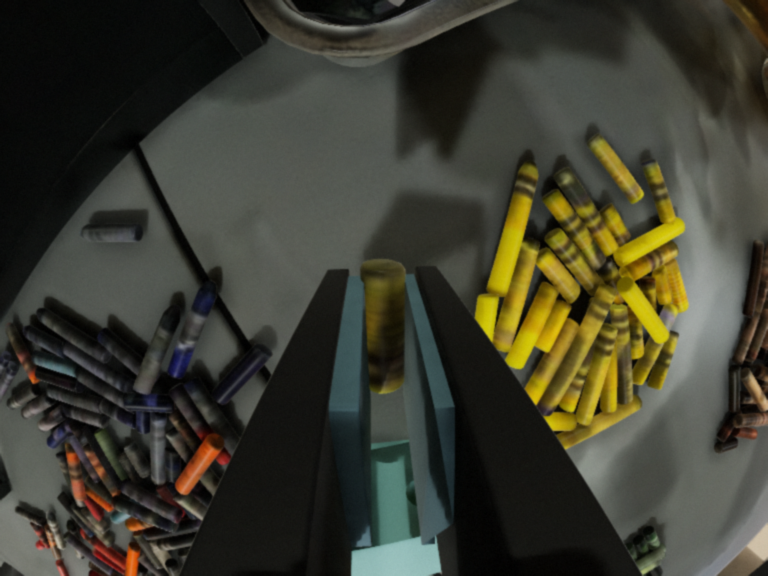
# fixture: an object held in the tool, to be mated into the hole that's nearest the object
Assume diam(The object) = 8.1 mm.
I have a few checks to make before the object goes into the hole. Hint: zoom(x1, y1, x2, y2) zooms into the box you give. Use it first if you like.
zoom(230, 260, 540, 570)
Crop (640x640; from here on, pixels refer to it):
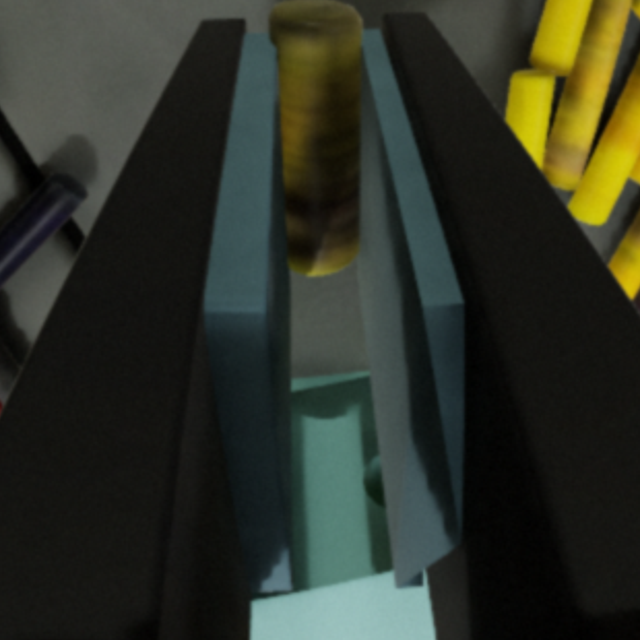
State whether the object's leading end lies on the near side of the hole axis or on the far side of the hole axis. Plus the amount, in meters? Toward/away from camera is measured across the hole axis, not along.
Far side, 0.0073 m
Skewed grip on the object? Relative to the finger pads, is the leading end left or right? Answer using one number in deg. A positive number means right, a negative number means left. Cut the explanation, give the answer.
0
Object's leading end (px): (320, 260)
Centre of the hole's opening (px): (403, 478)
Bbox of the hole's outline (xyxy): [362, 448, 443, 511]
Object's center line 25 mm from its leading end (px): (317, 32)
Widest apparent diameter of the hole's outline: 81 px
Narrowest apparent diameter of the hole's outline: 63 px
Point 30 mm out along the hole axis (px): (411, 299)
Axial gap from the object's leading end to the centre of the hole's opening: 0.0292 m
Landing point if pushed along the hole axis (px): (331, 434)
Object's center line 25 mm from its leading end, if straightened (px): (307, 34)
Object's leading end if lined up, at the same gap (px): (410, 305)
